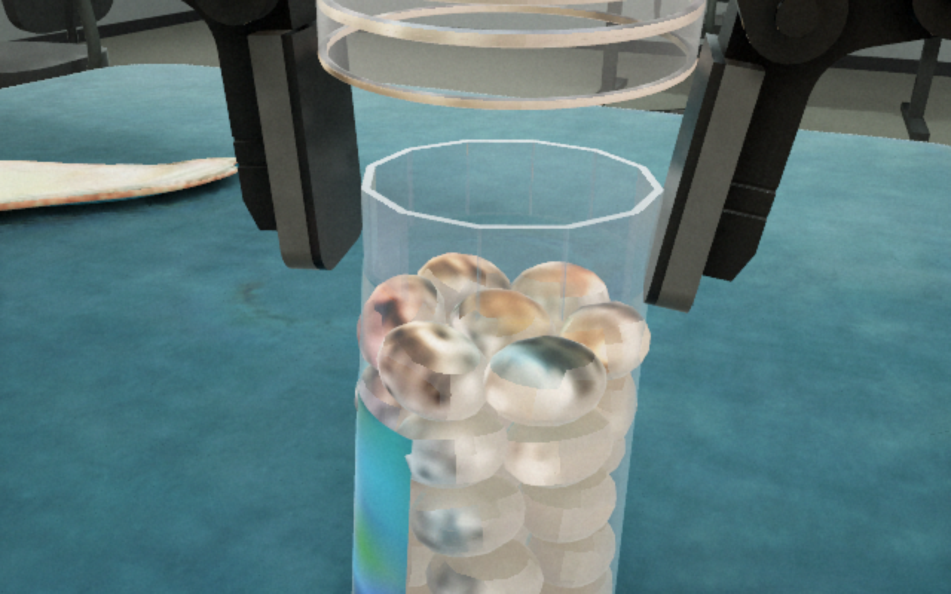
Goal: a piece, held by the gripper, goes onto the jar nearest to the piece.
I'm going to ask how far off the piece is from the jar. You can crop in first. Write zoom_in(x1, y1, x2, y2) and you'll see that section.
zoom_in(200, 0, 740, 540)
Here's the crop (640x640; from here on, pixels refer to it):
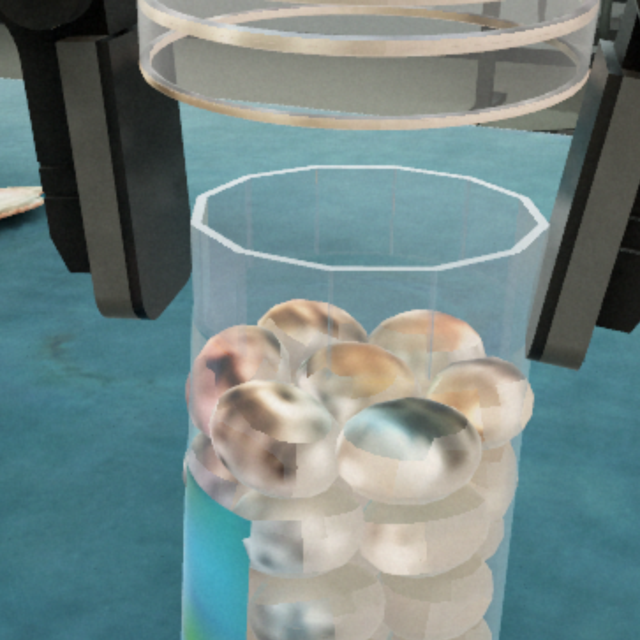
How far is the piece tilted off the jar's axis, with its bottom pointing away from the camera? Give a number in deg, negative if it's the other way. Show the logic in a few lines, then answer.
If it were straight, the piece would be seen about 81° from end-on
It's seen about 75° from end-on
Its top leans 81 - 75 = 6° nearer to the camera, so its bottom points further from the camera
Answer: 6
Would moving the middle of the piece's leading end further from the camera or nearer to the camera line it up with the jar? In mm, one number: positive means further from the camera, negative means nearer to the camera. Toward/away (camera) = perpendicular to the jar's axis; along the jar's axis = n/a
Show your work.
Bottom at (362, 61), jar at (367, 210)
Gap along the axis ≈ 20.7 mm
Pushed straight on, it lands at (357, 220)
Its miss has a component of 10.5 px nearer to the camera
Scale that way ≈ 2.22 px/mm
Offset = 10.5 / 2.22 = 4.7 mm
Answer: 4.7
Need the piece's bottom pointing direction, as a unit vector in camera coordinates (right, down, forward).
[-0.01, 0.86, 0.51]
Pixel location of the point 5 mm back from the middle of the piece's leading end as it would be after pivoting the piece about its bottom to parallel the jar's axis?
(364, 19)
